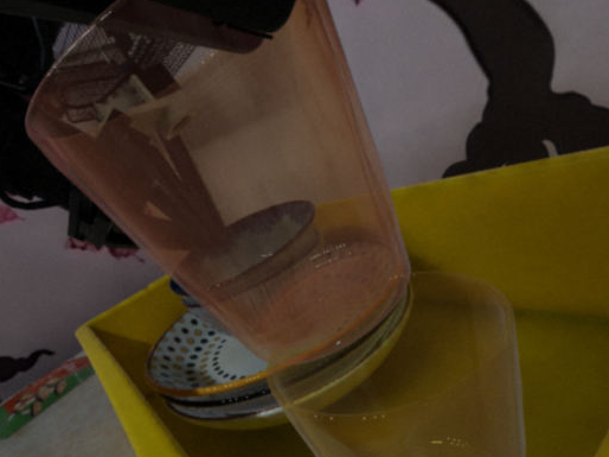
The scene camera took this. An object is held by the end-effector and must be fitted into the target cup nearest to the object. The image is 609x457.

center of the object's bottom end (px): (326, 302)
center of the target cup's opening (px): (373, 329)
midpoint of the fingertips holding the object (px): (265, 3)
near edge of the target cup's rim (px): (410, 403)
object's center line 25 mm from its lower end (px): (289, 246)
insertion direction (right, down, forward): [0.41, 0.85, 0.33]
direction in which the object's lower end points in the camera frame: [0.54, 0.76, 0.35]
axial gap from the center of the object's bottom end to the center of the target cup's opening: 14.9 mm
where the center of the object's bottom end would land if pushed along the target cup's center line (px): (340, 336)
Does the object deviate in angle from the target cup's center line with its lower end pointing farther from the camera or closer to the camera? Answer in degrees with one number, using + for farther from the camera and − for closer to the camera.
+4
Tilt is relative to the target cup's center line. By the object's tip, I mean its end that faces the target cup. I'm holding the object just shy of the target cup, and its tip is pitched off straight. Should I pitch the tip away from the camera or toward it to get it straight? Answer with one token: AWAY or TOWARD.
TOWARD
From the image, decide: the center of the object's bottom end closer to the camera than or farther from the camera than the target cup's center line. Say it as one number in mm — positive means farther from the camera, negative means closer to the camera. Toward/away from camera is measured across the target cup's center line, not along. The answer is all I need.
+3.7
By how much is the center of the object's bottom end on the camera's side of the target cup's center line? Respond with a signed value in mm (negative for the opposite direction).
-3.7
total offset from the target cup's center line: 12.3 mm
